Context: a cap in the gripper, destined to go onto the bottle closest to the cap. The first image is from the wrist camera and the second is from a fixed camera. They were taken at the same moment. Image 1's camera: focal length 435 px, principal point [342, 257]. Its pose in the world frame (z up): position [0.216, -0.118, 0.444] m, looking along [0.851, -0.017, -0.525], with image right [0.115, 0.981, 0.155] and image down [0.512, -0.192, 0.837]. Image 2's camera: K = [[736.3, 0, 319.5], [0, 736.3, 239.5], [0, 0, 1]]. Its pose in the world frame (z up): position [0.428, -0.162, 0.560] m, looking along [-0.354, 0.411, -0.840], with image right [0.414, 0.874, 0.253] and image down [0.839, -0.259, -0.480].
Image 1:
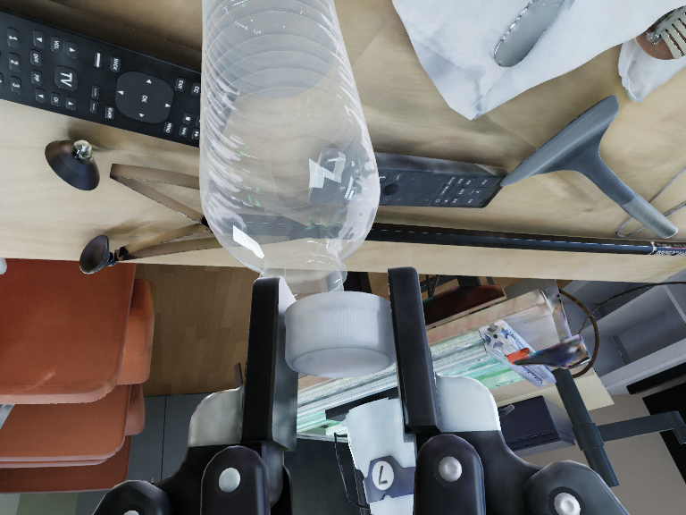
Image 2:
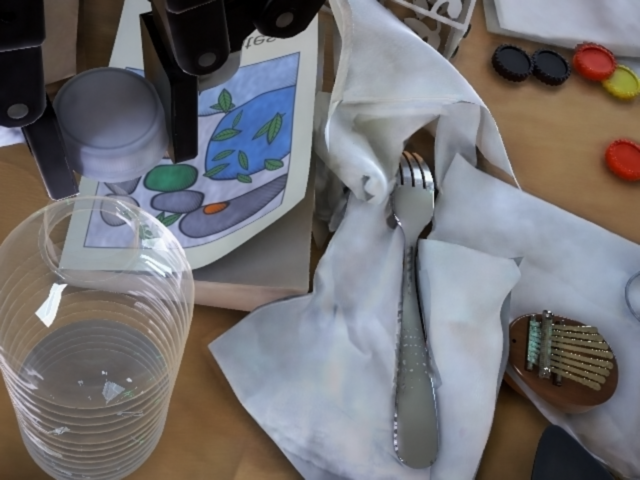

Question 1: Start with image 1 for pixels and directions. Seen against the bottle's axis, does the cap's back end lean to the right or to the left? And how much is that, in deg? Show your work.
Leading end at [340, 315]
10 mm back along its center line: [342, 354]
If it were straight, that would be at [347, 353]
The difference has a component of 5.2 px to the left
At about 4.19 px/mm, that's 5.2 / 4.19 = 1.2 mm
Its back end leans asin(1.2 / 10) = 7° that way, so its leading end points to the right
Final answer: 7° left

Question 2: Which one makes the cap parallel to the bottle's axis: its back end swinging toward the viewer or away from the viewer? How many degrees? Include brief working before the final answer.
If it were straight, the cap would be seen about 66° from end-on
It's seen about 67° from end-on
Its back end leans 67 - 66 = 1° away from the viewer, so its leading end points toward the viewer
Final answer: 1° toward

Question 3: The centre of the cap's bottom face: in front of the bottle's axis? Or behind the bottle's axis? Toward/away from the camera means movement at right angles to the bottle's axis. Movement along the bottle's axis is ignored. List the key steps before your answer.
Image 1: leading end at [340, 315], bottle at [303, 282]
Image 2: leading end at [113, 135], bottle at [92, 236]
Let g be the gap along the axis, d the offset away from image 1's camera, and s the offset to the right in image 1
s ≈ 8.9 mm
In image 1 it looks 9.4 mm out along the axis: 0.87 g + 0.49 d - 0.02 s = 9.4
In image 2 it looks 26.0 mm out along the axis: 0.48 g - 0.86 d + 0.17 s = 26.0
Solving: g = 20.6 mm, d = -17.0 mm
Final answer: in front
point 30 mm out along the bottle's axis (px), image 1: [315, 378]
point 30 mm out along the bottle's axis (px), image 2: [91, 174]
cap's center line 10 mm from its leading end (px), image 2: [109, 112]
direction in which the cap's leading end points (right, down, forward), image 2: [-0.15, 0.44, 0.89]
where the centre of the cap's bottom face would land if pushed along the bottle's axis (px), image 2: [112, 179]
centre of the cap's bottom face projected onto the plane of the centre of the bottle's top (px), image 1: [329, 248]

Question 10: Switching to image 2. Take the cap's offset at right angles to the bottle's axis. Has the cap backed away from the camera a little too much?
Yes

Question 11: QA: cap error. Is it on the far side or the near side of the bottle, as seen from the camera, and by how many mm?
Far side, 18.5 mm
